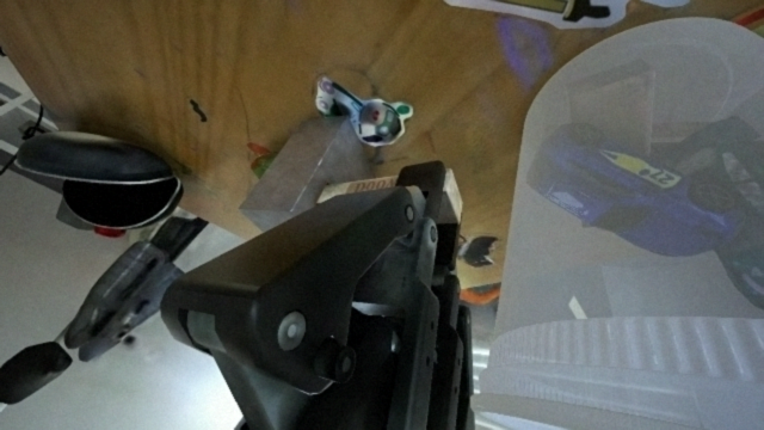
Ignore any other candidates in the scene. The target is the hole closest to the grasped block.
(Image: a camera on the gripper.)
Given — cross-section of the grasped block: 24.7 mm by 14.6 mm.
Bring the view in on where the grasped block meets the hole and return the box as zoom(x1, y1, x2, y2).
zoom(300, 110, 500, 310)
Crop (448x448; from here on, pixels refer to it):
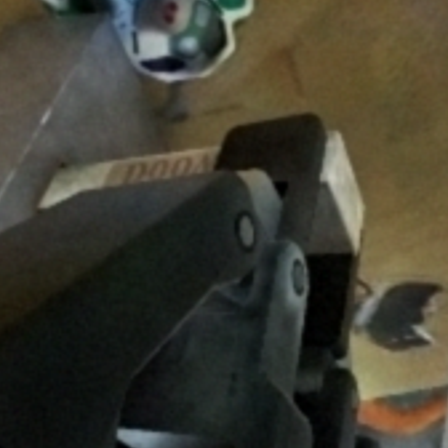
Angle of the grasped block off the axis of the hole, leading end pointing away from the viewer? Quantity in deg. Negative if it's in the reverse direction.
5
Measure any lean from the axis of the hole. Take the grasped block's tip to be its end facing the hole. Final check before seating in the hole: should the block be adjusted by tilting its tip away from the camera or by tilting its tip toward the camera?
It should be adjusted by tilting its tip 5° toward the camera.
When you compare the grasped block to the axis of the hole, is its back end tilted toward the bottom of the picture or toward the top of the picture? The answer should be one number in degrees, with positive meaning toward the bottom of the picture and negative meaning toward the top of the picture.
-5
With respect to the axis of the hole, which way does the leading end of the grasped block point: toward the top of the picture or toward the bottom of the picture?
down
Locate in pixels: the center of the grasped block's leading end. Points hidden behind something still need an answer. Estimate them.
[72, 218]
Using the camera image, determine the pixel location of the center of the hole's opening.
[72, 218]
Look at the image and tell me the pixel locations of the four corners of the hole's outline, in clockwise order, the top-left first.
[62, 161], [103, 224], [82, 272], [36, 210]
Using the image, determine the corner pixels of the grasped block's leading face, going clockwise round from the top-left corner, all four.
[57, 167], [104, 225], [86, 265], [35, 209]
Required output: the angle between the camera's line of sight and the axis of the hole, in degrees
55°
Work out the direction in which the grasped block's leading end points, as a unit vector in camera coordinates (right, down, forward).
[-0.87, 0.05, 0.50]
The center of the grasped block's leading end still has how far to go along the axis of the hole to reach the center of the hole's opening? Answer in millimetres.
1.6 mm
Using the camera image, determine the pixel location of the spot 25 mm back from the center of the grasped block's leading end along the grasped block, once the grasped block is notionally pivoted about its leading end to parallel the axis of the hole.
[153, 220]
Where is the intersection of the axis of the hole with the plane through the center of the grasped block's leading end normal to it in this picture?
[77, 218]
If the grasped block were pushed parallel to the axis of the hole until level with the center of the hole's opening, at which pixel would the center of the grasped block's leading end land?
[67, 217]
